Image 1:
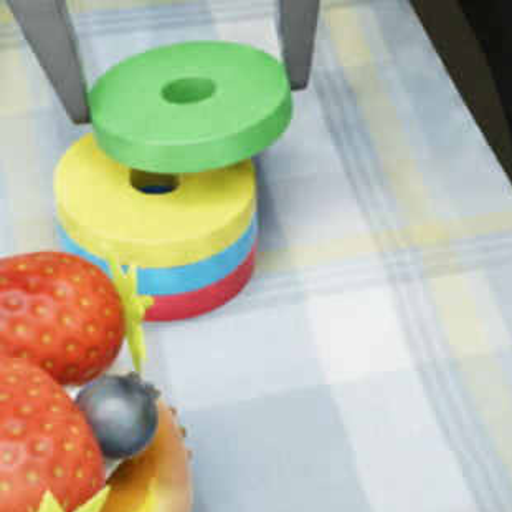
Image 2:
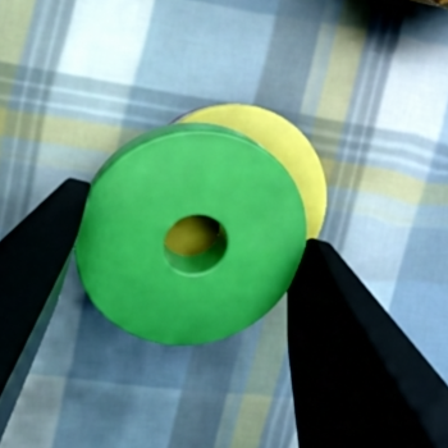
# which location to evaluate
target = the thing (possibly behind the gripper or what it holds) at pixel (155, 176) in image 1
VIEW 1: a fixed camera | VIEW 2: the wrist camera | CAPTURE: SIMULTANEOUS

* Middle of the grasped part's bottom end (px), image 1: (194,119)
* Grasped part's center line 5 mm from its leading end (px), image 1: (190,100)
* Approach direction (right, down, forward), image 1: [-0.11, 0.71, 0.70]
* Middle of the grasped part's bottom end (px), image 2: (190,228)
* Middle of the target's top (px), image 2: (234,201)
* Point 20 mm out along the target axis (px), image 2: (253,223)
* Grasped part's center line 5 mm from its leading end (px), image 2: (193,238)
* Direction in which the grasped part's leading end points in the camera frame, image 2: [-0.17, -0.25, 0.95]
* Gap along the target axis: 10.1 mm
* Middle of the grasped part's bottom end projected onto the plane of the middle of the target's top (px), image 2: (187,216)
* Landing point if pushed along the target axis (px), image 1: (195,155)

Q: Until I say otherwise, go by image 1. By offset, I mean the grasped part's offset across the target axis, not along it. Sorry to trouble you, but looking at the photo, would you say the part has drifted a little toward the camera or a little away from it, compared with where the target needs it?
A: away

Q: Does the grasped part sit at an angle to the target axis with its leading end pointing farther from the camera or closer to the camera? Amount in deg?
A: Closer, 7 deg

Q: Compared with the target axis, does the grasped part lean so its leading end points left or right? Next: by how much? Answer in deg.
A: Right, 7 deg

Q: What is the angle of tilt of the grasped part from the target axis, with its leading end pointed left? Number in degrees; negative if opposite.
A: -7

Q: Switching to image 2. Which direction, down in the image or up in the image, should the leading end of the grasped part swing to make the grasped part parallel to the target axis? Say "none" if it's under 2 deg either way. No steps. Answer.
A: Down

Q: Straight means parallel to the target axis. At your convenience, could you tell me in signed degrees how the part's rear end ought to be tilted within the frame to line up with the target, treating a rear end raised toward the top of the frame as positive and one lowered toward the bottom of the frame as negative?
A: +9°
